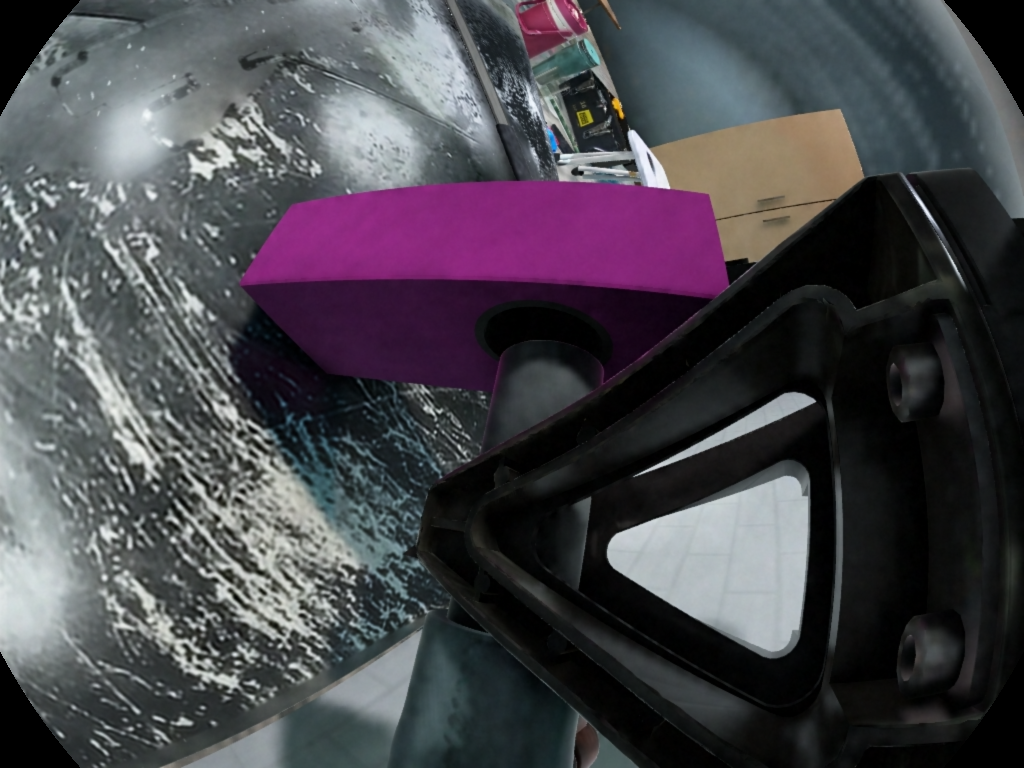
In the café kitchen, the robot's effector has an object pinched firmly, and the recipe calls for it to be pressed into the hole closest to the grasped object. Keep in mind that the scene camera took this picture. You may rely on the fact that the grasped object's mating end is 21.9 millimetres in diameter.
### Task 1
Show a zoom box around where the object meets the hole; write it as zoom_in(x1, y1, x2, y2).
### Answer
zoom_in(250, 178, 840, 768)
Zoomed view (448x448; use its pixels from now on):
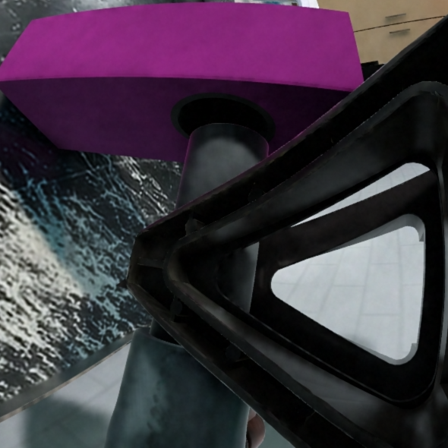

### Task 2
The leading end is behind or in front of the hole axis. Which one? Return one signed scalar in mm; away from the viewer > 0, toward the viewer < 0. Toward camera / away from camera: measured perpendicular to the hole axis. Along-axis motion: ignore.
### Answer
3

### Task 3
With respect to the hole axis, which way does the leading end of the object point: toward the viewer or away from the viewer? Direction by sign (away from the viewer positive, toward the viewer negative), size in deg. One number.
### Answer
0

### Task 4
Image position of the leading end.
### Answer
(229, 143)

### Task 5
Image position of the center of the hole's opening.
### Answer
(222, 126)

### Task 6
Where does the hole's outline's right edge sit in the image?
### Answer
(267, 134)

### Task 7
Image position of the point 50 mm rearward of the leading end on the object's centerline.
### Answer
(197, 333)

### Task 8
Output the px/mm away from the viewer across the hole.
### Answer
1.9

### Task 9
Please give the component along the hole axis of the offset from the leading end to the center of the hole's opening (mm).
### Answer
3 mm

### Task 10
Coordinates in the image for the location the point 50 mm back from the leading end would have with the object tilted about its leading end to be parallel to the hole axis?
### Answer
(195, 333)

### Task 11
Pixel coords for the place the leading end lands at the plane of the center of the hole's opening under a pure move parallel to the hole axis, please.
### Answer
(230, 133)
